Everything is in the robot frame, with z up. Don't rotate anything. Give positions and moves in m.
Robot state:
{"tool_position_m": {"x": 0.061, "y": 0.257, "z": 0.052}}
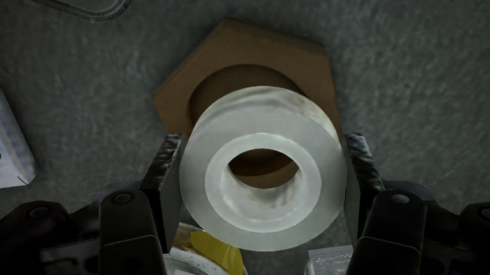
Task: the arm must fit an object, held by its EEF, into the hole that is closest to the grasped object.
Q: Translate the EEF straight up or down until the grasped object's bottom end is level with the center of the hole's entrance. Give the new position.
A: {"x": 0.061, "y": 0.257, "z": 0.017}

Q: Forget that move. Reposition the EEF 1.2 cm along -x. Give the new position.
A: {"x": 0.049, "y": 0.257, "z": 0.052}
